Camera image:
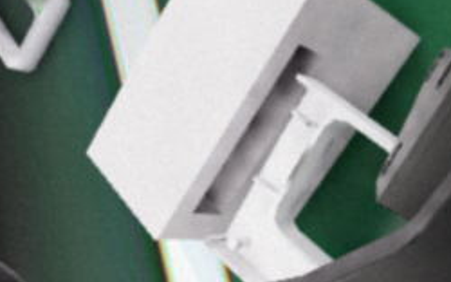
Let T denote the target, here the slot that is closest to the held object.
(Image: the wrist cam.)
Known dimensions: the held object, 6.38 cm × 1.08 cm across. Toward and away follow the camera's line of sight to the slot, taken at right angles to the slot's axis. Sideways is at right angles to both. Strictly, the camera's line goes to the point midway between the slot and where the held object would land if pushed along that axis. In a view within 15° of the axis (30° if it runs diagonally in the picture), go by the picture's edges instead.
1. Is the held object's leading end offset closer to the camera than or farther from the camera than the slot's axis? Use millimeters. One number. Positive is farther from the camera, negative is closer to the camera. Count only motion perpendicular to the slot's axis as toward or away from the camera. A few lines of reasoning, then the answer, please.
Leading end at (258, 163), slot at (257, 136)
Gap along the axis ≈ 12.4 mm
Pushed straight in, it lands at (236, 141)
Its miss has a component of 11.9 px closer to the camera
Scale that way ≈ 1.79 px/mm
Offset = 11.9 / 1.79 = 6.6 mm
=> -6.6
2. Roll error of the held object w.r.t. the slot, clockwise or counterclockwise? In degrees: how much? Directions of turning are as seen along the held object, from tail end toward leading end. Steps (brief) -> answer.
Across its leading end, its midline runs from (213, 242) to (307, 76)
Matched to the slot, that would run from (212, 242) to (308, 77)
So it's rolled about 1° counterclockwise
=> Counterclockwise, 1°
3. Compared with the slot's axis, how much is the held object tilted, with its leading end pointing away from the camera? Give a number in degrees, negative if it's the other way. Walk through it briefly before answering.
Leading end at (258, 163)
30 mm back along its center line: (324, 218)
If it were straight, that would be at (317, 223)
The difference has a component of 3.0 px farther from the camera
At about 1.45 px/mm, that's 3.0 / 1.45 = 2.1 mm
Its tail end leans asin(2.1 / 30) = 4° that way, so its leading end points closer to the camera
=> -4
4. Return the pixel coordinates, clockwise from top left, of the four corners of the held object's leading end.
(298, 73), (316, 79), (223, 240), (203, 243)
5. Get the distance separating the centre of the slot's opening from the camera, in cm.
20.8 cm
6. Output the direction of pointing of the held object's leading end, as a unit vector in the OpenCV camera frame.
[-0.72, -0.59, 0.37]
